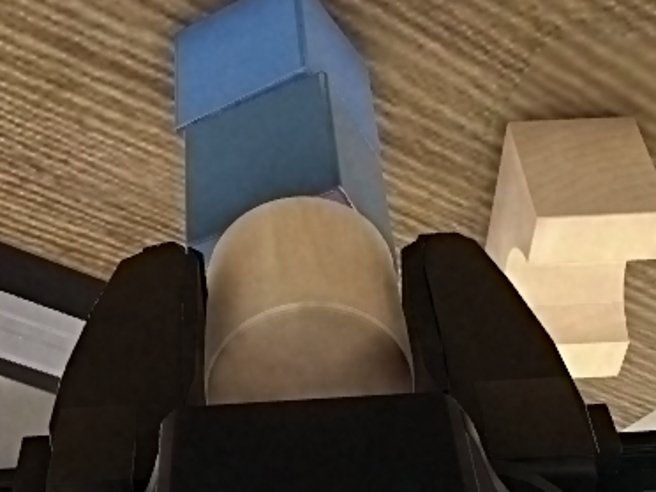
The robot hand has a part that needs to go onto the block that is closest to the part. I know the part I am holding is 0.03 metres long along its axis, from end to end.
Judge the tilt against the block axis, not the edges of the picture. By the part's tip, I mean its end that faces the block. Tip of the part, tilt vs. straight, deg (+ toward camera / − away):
-20°
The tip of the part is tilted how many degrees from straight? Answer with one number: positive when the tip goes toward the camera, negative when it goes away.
-20°
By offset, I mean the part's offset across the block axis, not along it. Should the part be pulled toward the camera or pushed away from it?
pushed
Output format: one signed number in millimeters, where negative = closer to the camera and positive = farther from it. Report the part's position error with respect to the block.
-16.2
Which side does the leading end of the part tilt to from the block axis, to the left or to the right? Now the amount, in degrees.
0°
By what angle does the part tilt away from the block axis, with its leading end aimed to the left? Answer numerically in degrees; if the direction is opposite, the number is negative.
0
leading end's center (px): [300, 276]
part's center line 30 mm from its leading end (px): [309, 393]
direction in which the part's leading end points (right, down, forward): [-0.01, -0.45, 0.89]
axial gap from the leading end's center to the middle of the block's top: 15.4 mm
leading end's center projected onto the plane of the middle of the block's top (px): [293, 204]
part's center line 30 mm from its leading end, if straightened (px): [316, 444]
